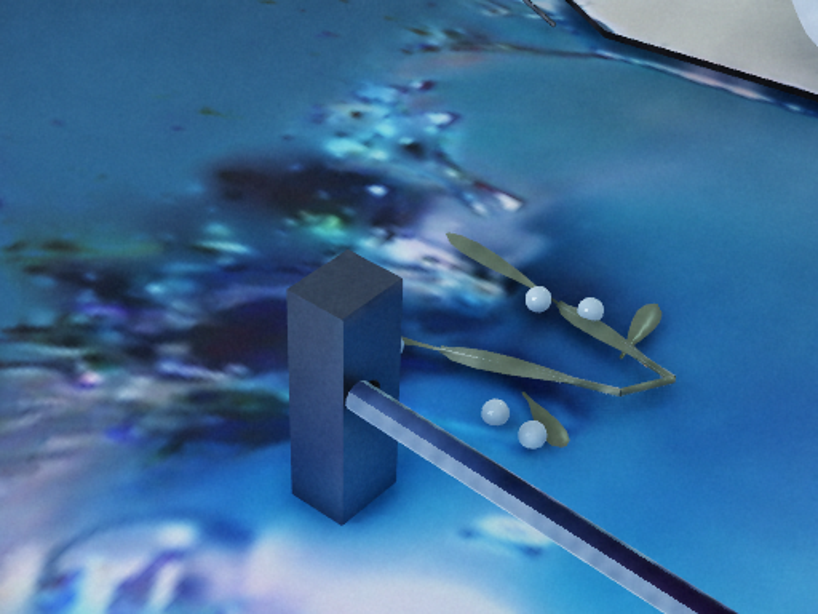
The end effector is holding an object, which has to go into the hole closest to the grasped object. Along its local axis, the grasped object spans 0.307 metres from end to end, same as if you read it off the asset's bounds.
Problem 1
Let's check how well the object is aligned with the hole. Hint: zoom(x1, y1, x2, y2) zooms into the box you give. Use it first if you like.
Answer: zoom(280, 340, 440, 500)
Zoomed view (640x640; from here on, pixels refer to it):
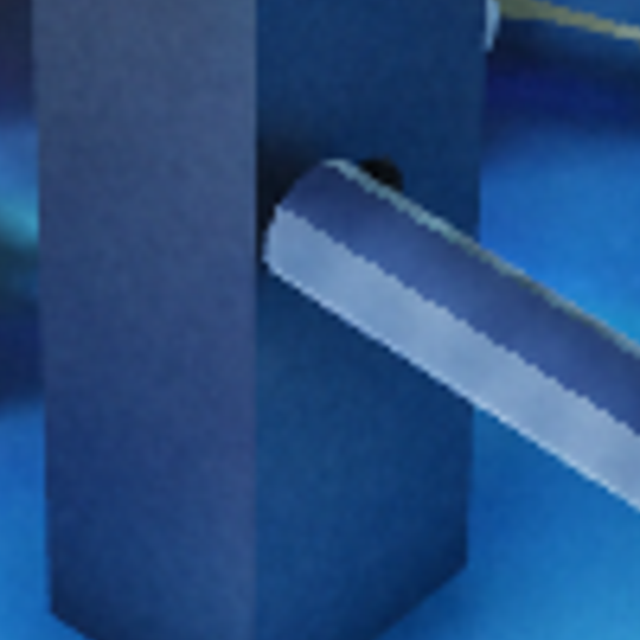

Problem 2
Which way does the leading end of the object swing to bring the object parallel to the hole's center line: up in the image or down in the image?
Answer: down

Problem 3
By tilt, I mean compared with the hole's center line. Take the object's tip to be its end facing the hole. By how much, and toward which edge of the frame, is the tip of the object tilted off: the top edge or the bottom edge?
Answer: 2° toward the top edge

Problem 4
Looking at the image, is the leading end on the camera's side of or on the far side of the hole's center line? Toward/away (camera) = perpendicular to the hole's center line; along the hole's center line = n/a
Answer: camera's side

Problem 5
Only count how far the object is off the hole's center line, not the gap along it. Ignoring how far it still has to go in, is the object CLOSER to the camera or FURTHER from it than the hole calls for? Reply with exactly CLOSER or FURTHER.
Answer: CLOSER

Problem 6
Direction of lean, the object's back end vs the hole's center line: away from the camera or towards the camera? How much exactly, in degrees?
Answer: 1° away

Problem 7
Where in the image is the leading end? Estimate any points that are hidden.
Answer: (308, 216)

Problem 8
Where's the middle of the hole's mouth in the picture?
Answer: (351, 227)

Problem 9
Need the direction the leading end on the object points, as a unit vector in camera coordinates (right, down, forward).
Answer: [-0.76, -0.44, 0.47]

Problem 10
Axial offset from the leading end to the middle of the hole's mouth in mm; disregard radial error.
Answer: 0.5 mm

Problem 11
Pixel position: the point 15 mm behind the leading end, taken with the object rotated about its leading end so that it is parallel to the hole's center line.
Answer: (454, 301)

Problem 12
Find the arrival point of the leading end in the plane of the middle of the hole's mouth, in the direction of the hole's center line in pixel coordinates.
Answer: (303, 213)
